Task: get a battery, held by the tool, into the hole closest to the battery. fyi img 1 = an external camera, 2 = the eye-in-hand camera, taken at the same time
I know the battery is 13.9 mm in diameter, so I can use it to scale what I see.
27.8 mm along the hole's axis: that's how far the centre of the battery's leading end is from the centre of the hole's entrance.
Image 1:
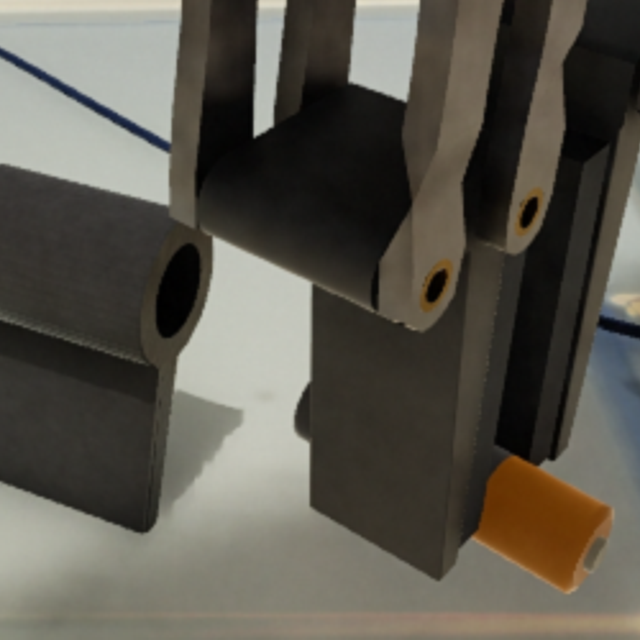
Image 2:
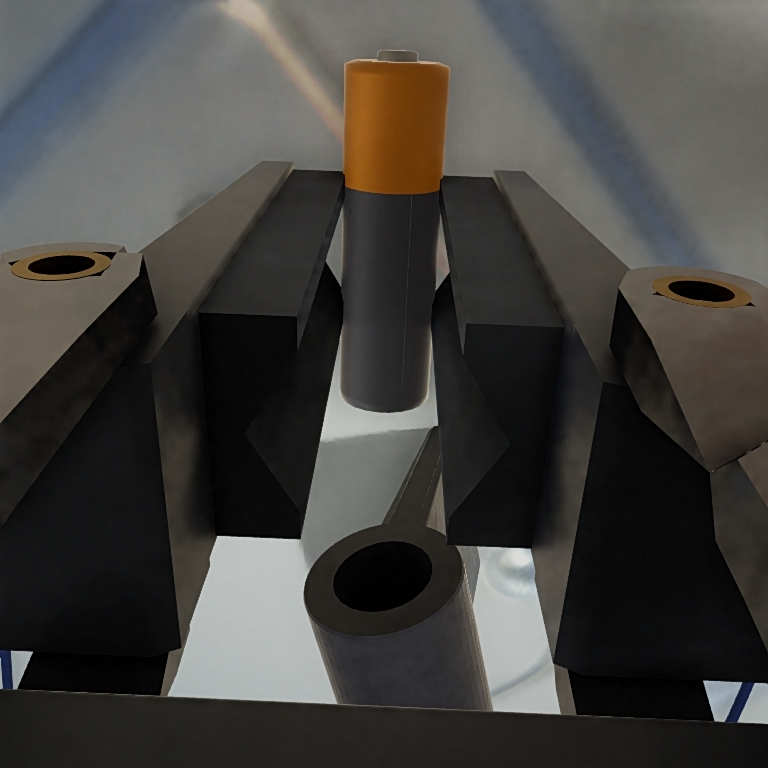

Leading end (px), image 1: (315, 396)
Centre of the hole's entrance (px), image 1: (178, 290)
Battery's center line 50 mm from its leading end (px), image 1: (597, 555)
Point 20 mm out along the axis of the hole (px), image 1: (286, 321)
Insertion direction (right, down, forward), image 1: [-0.88, -0.23, 0.41]
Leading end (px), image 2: (383, 398)
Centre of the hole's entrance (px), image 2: (382, 574)
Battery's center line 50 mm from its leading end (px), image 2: (397, 54)
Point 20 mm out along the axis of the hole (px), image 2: (356, 475)
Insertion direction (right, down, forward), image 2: [0.20, 0.87, 0.45]
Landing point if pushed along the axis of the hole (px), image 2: (415, 535)
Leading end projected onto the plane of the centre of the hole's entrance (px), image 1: (164, 350)
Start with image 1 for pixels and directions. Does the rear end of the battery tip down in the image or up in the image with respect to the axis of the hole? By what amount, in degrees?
Down, 11 degrees
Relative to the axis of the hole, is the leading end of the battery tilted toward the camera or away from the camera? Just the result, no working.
Away
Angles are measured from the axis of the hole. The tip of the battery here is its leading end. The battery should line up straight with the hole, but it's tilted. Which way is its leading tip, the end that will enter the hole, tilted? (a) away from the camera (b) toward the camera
a
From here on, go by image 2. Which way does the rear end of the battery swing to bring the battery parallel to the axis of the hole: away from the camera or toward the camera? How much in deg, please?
Toward, 1 degree
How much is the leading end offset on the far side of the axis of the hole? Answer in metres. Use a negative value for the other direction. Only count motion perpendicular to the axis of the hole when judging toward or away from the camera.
+0.008
